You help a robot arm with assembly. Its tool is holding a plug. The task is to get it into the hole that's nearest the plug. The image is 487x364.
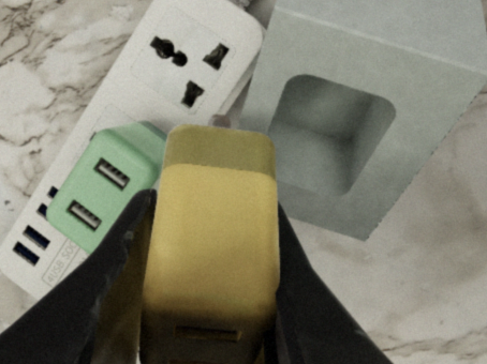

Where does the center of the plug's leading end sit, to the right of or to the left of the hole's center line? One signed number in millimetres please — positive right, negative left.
-29.4
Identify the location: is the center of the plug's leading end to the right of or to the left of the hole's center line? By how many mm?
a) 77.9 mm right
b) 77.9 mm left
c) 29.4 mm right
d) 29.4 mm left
d
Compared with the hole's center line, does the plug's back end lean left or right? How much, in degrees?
11.8° right
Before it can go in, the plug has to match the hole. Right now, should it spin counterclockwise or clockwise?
clockwise
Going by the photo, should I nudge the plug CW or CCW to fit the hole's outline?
Nudge it 2.8° CW.
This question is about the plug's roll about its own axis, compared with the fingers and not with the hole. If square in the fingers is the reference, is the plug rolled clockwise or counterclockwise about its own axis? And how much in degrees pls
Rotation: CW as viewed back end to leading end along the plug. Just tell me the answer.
5.9° clockwise
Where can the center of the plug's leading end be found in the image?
[217, 130]
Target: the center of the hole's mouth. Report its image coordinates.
[319, 141]
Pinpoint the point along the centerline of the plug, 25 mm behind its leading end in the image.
[212, 202]
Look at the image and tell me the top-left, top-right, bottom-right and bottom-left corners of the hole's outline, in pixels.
[291, 68], [404, 103], [342, 201], [252, 171]
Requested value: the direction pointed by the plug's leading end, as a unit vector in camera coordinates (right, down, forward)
[0.04, -0.72, 0.69]
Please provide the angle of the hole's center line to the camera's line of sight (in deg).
46.0
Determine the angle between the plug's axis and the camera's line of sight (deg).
47.4
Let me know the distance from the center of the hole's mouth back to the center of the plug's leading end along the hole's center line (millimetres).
4.9
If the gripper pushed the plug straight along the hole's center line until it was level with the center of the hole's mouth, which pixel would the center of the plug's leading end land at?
[221, 119]
